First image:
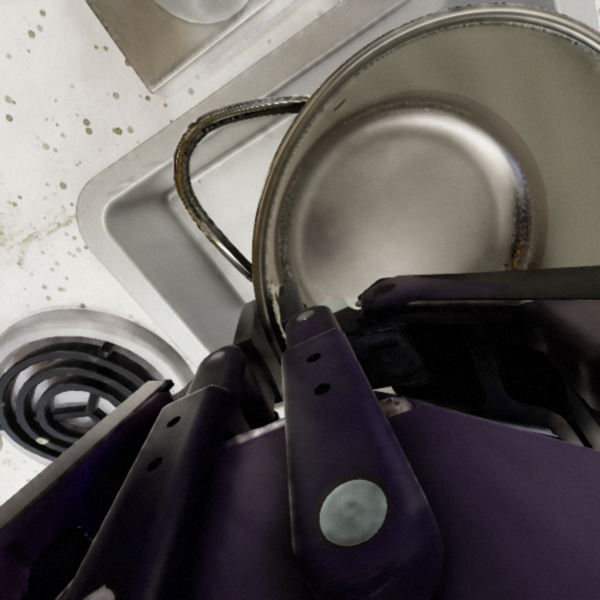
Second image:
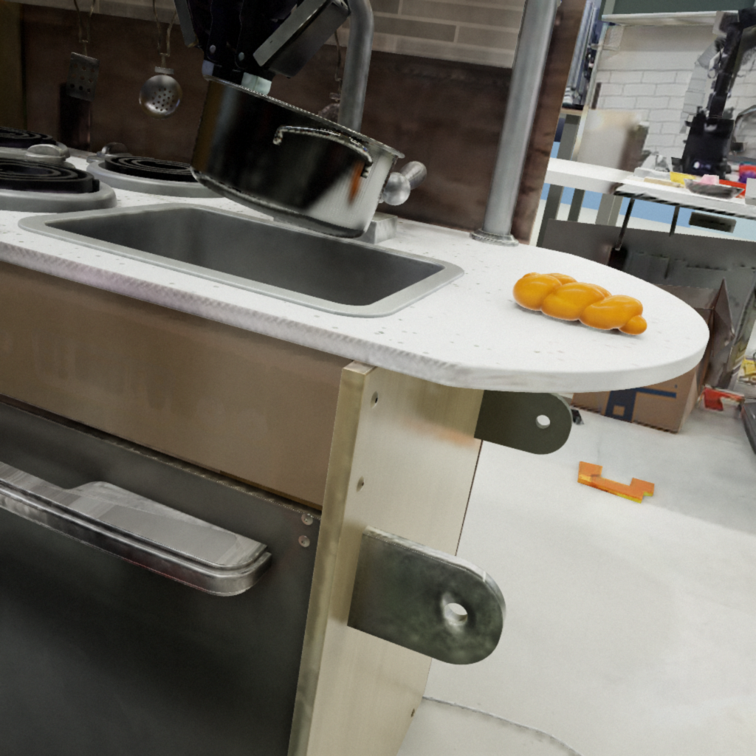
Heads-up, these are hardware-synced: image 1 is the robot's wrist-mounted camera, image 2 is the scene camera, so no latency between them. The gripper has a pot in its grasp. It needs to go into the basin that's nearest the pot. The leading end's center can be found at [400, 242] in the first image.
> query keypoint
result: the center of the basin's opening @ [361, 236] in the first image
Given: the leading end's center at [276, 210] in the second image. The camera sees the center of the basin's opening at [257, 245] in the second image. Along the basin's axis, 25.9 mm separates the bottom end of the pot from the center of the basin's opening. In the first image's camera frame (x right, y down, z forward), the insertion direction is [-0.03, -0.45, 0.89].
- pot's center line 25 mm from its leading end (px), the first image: [423, 247]
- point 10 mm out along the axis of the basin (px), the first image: [364, 242]
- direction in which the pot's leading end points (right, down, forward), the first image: [-0.08, -0.24, 0.97]
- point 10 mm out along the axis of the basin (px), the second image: [258, 230]
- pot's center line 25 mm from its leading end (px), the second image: [288, 173]
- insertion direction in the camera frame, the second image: [-0.15, 0.92, 0.36]
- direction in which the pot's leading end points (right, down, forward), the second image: [-0.35, 0.90, 0.26]
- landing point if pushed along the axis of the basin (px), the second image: [272, 250]
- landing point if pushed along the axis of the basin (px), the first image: [387, 227]
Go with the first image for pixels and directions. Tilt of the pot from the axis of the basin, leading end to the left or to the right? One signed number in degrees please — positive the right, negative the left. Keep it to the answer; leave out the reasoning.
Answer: -3
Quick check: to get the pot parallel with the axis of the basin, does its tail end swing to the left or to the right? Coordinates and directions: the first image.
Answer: left
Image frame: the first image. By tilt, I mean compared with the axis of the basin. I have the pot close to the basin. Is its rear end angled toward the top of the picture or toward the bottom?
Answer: Top
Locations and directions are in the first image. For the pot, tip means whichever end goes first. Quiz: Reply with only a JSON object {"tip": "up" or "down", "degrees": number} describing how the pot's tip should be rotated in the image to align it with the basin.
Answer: {"tip": "up", "degrees": 13}
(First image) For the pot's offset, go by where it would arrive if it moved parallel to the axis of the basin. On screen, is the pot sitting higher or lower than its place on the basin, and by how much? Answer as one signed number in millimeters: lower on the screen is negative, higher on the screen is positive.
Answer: +4.7 mm
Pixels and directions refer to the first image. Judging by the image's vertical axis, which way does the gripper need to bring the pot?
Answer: Down
